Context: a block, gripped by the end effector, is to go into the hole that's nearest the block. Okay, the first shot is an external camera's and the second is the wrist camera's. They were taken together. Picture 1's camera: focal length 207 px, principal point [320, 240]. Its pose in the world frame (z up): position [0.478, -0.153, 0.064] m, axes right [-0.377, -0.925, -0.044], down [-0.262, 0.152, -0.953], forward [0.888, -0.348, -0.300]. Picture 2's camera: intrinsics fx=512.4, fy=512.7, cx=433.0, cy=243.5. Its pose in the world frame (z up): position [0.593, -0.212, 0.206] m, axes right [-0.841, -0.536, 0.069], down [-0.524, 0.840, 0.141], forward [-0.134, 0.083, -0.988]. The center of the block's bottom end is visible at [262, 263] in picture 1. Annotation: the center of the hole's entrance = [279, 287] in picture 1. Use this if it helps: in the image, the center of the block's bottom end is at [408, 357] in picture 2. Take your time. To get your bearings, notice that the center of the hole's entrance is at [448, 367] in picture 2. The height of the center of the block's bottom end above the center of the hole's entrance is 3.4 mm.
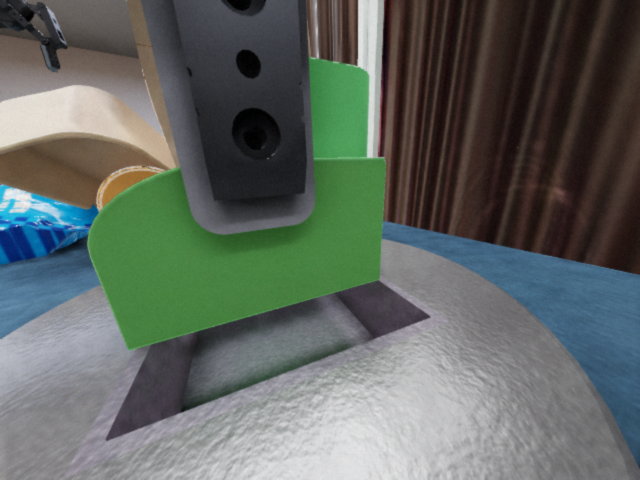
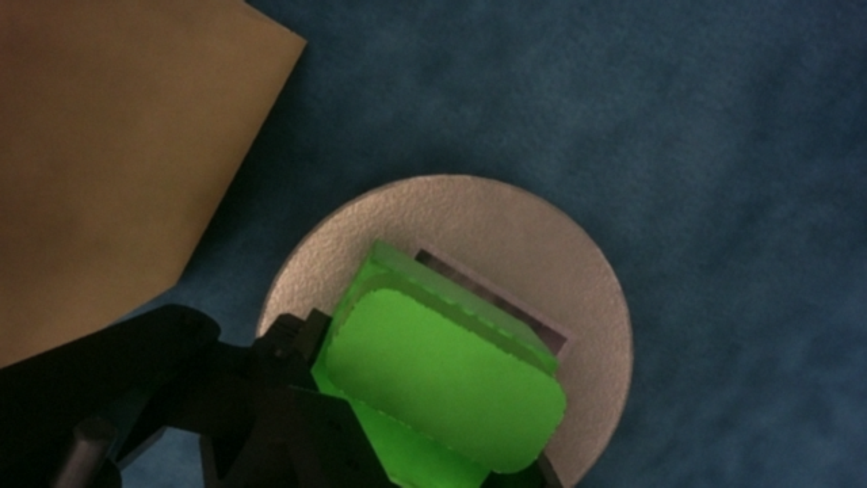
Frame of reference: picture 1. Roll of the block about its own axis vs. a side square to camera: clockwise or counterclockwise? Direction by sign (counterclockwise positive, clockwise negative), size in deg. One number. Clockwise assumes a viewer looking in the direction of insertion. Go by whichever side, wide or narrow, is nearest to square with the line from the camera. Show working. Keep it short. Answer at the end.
Across its leading end, its midline runs from [166, 282] to [334, 249]
Square to the camera, that would run from [169, 277] to [337, 251]
So it's rolled about 6° counterclockwise
So: 6

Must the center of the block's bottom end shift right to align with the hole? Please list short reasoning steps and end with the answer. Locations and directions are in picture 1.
Leading end at [262, 263], hole at [279, 287]
Gap along the axis ≈ 3.4 mm
Pushed straight in, it lands at [263, 271]
Its miss has a component of 13.7 px left
Scale that way ≈ 2.85 px/mm
Offset = 13.7 / 2.85 = 4.8 mm
So: yes

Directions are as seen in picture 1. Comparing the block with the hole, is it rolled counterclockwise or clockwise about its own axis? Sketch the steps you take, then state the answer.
Across its leading end, its midline runs from [166, 282] to [334, 249]
Matched to the hole, that would run from [167, 281] to [334, 250]
So it's rolled about 2° counterclockwise
So: counterclockwise

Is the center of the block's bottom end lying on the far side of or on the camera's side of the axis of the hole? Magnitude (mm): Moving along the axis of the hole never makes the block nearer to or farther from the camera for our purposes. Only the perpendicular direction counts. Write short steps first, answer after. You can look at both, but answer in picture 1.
Picture 1: leading end at [262, 263], hole at [279, 287]
Picture 2: leading end at [408, 357], hole at [448, 367]
Let g be the gap along the axis, d the offset away from picture 1's camera, and s the offset to the right in picture 1
s ≈ -4.8 mm
In picture 1 it looks 10.0 mm out along the axis: 0.87 g + 0.49 d + 0.02 s = 10.0
In picture 2 it looks -6.7 mm out along the axis: 0.38 g - 0.74 d - 0.56 s = -6.7
Solving: g = 3.5 mm, d = 14.5 mm
So: far side, 14.5 mm

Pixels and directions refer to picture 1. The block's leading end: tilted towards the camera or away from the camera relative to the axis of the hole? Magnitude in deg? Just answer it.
away, 1°
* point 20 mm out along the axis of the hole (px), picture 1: [272, 229]
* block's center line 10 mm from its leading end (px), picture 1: [259, 238]
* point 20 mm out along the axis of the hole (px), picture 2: [454, 390]
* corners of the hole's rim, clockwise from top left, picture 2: [421, 247], [568, 338], [473, 478], [326, 396]
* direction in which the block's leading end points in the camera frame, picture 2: [-0.08, -0.15, 0.99]
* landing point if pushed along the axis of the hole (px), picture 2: [408, 354]
